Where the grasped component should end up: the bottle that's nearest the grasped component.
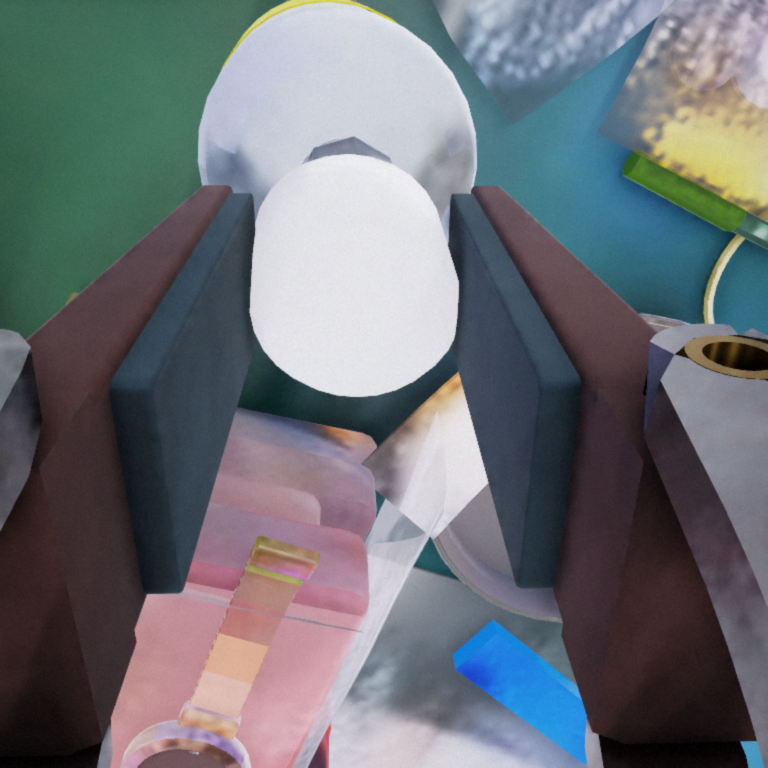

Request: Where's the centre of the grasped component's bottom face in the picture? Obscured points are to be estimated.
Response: (349, 246)
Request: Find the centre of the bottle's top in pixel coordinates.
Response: (347, 205)
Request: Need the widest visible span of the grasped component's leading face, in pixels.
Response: 189 px
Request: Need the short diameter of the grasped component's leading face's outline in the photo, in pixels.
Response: 169 px
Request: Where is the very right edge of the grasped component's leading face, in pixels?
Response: (443, 245)
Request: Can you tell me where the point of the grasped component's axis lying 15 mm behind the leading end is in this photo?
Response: (349, 299)
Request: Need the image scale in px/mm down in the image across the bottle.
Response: 4.9
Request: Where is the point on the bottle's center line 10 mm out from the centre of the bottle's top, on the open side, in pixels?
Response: (348, 216)
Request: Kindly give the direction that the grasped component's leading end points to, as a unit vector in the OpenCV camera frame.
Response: [-0.04, -0.62, 0.79]
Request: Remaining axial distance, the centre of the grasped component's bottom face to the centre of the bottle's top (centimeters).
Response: Hard to tell from nearly end-on: roughly 4.1 to 5.8 cm. A side view would help.
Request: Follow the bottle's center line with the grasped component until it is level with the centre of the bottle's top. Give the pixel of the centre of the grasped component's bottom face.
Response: (346, 187)
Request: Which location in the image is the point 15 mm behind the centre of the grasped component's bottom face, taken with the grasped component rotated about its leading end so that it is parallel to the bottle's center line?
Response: (350, 275)
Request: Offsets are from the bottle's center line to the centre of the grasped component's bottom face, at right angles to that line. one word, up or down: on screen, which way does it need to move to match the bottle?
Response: down
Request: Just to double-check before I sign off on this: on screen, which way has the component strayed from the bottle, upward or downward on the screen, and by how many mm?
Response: Upward, 4 mm
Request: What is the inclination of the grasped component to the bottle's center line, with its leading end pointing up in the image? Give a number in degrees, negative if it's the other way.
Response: 13
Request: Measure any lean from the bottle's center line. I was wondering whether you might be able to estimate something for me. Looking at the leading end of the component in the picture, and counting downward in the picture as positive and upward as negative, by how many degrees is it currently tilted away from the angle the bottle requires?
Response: -13°
